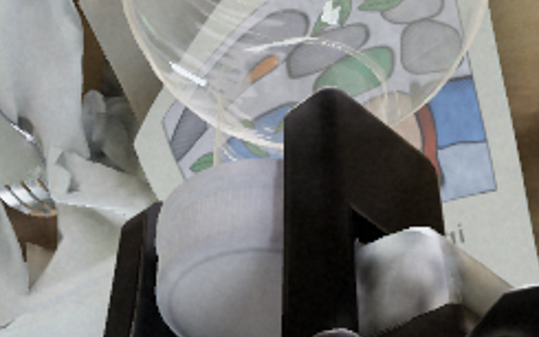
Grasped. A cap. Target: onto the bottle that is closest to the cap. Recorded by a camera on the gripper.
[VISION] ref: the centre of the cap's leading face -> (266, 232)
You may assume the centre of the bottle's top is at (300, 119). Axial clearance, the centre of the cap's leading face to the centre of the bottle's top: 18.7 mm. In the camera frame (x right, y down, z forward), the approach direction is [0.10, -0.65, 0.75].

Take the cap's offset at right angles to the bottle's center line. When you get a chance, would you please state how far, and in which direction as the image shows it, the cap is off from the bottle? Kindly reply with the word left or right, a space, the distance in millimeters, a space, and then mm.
left 4.3 mm
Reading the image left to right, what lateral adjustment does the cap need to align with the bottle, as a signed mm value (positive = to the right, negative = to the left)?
+4.3 mm
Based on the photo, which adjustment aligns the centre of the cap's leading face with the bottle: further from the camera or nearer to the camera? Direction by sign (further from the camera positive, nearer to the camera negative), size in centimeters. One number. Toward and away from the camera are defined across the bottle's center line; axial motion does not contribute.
-0.27
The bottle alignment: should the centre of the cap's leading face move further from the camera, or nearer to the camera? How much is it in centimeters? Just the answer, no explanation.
Nearer, 0.27 cm
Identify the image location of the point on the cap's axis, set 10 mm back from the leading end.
(264, 296)
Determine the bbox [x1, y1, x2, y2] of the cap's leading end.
[158, 157, 376, 297]
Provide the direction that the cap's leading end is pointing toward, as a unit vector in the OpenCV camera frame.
[0.08, -0.66, 0.75]
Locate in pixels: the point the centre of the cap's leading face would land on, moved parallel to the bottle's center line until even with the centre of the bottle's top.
(270, 131)
